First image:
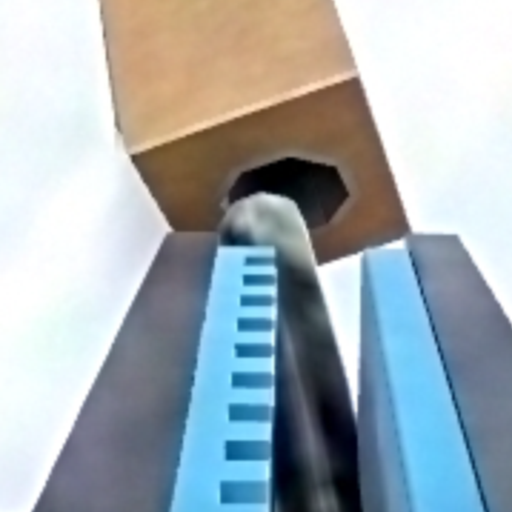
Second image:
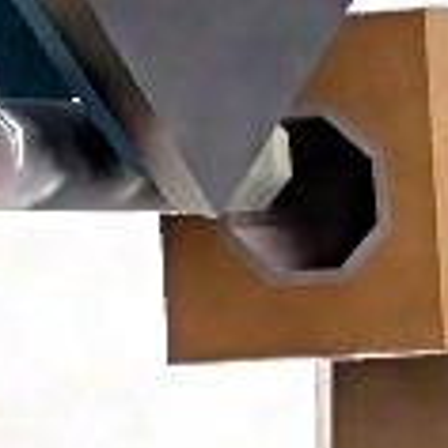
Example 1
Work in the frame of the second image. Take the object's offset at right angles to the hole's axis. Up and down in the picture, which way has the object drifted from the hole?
Up
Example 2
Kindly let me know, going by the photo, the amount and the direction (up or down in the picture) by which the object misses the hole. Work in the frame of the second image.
Up, 2.2 mm
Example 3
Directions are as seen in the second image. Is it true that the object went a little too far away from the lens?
Yes
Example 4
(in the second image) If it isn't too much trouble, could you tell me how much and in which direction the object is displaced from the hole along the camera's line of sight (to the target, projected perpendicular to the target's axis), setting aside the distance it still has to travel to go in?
2.4 mm away from the camera
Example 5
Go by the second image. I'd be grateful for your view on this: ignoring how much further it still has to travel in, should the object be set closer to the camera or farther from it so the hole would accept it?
closer
